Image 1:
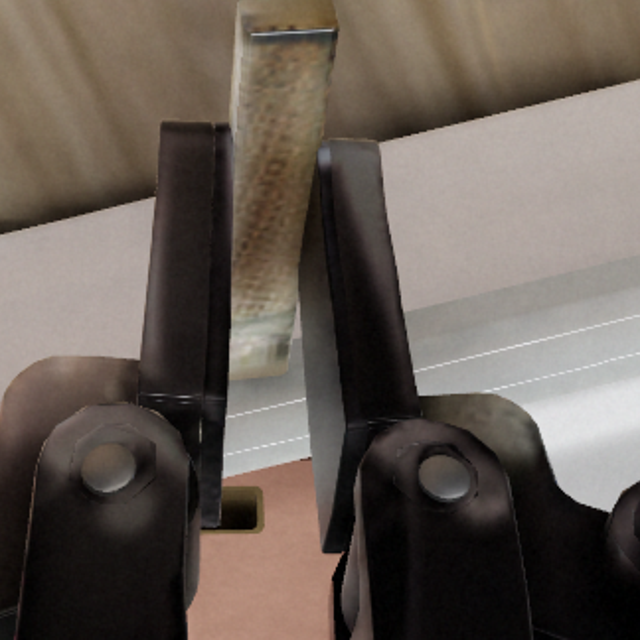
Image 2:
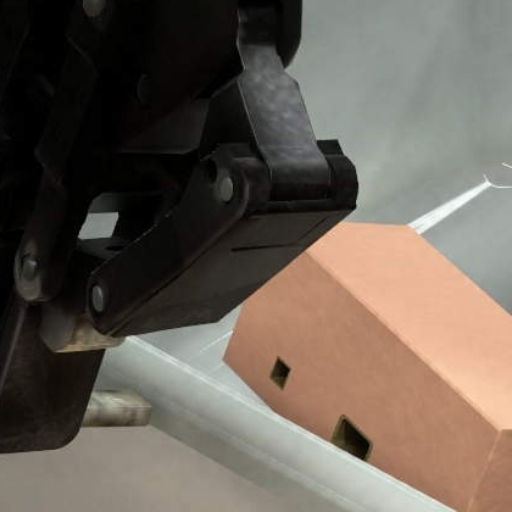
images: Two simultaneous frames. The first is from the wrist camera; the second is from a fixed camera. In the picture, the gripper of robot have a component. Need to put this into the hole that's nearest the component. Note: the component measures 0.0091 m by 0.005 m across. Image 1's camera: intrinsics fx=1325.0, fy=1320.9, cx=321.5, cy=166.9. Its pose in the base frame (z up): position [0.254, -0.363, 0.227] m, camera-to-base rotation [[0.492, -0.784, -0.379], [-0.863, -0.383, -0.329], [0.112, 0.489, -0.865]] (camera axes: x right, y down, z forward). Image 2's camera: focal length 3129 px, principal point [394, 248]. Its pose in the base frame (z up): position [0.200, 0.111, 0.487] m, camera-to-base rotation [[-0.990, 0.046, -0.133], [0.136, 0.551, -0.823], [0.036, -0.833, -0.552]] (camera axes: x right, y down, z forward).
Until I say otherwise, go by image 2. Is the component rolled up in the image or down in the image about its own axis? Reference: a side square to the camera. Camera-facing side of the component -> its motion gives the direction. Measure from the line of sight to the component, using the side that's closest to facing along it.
down
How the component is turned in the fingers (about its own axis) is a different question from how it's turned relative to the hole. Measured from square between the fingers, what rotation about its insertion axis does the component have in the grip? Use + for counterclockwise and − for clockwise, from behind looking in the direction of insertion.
9°
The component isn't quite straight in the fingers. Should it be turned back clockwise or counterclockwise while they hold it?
It should be turned back clockwise, 9 degrees.
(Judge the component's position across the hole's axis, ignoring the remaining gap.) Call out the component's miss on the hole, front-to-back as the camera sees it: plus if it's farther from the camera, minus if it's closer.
-4 mm
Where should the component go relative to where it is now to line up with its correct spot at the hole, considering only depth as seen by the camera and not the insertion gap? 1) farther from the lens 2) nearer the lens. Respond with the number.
1
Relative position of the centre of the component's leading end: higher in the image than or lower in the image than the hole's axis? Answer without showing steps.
higher
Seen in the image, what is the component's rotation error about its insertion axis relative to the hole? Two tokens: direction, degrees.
anticlockwise 7
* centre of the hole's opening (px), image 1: [223, 509]
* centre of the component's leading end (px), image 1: [249, 363]
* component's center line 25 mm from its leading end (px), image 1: [263, 243]
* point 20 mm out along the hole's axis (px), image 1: [229, 452]
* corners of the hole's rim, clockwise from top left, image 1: [188, 490], [256, 489], [257, 529], [188, 530]
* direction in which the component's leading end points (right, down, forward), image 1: [-0.10, 0.65, 0.75]
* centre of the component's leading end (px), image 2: [140, 407]
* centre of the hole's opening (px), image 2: [351, 443]
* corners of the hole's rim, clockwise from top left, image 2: [343, 416], [370, 443], [359, 471], [332, 443]
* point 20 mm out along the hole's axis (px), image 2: [281, 444]
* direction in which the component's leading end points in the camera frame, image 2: [0.77, 0.02, 0.64]
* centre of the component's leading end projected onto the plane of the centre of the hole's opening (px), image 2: [364, 408]
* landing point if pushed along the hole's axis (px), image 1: [226, 562]
